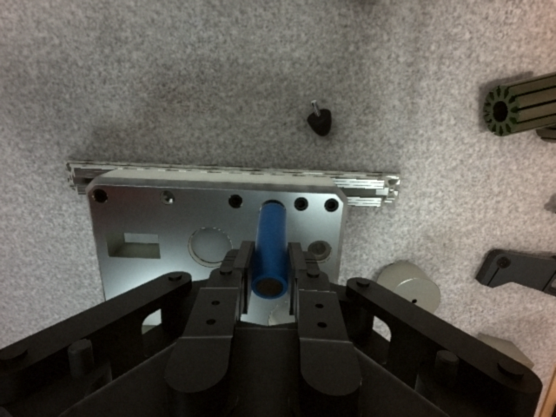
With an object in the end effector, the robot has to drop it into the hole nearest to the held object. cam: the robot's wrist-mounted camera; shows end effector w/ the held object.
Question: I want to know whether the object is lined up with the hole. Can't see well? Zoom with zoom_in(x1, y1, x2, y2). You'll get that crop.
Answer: zoom_in(230, 160, 340, 270)
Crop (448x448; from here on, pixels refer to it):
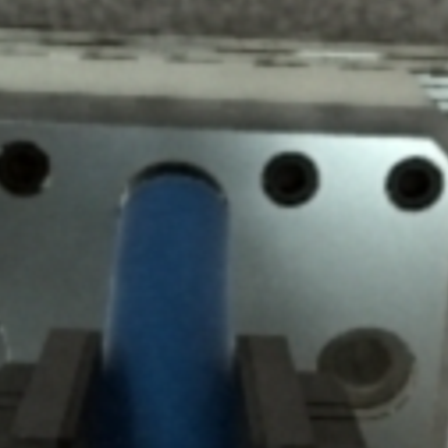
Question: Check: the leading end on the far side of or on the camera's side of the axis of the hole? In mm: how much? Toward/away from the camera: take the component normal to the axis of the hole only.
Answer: camera's side, 2.0 mm
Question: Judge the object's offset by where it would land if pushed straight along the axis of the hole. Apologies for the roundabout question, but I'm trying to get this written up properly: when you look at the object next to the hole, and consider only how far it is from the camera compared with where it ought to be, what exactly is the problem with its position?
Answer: It's too close to the camera
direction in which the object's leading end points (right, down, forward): [0.01, -0.55, 0.84]
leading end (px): (174, 219)
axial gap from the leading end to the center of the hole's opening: 8.5 mm
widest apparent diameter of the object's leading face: 111 px
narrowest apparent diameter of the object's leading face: 91 px
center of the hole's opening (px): (173, 214)
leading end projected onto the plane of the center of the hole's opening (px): (175, 203)
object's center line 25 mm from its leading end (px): (170, 315)
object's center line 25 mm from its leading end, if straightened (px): (173, 277)
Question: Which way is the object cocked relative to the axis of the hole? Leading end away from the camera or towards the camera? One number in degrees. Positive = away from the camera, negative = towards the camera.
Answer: -15
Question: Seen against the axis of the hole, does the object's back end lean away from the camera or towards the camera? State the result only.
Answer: away
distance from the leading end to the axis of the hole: 2.0 mm
